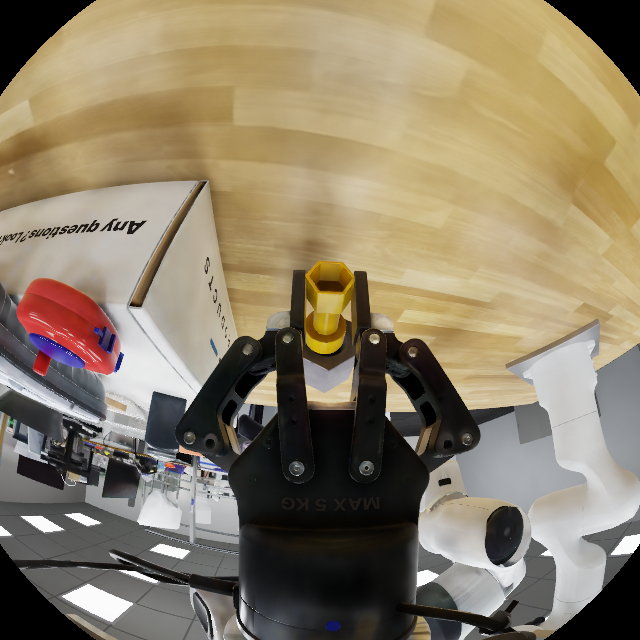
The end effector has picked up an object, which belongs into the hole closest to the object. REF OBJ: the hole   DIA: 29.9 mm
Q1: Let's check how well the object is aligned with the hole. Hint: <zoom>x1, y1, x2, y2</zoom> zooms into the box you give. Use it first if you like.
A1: <zoom>250, 280, 370, 400</zoom>
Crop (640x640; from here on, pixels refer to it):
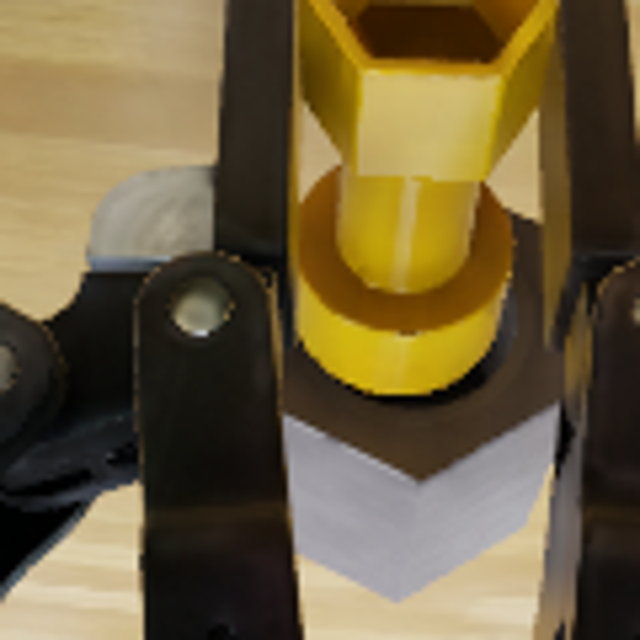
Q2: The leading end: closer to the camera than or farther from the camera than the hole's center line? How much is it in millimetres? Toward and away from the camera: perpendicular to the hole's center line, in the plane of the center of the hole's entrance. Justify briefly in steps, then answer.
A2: Leading end at [396, 304], hole at [410, 311]
Gap along the axis ≈ 2.4 mm
Pushed straight in, it lands at [395, 312]
Its miss has a component of 2.9 px closer to the camera
Scale that way ≈ 6.26 px/mm
Offset = 2.9 / 6.26 = 0.5 mm
Answer: 0.5 mm closer
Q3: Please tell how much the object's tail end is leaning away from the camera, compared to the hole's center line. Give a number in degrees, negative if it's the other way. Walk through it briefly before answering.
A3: Leading end at [396, 304]
50 mm back along its center line: [421, 75]
If it were straight, that would be at [421, 85]
The difference has a component of 10.7 px farther from the camera
At about 7.2 px/mm, that's 10.7 / 7.2 = 1.5 mm
Its tail end leans asin(1.5 / 50) = 2° that way, so its leading end points closer to the camera
Answer: 2
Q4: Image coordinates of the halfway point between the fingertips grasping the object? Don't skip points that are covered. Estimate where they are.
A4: [424, 3]
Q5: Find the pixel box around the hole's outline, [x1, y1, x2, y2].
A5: [304, 221, 516, 408]
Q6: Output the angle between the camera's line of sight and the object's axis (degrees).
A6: 30
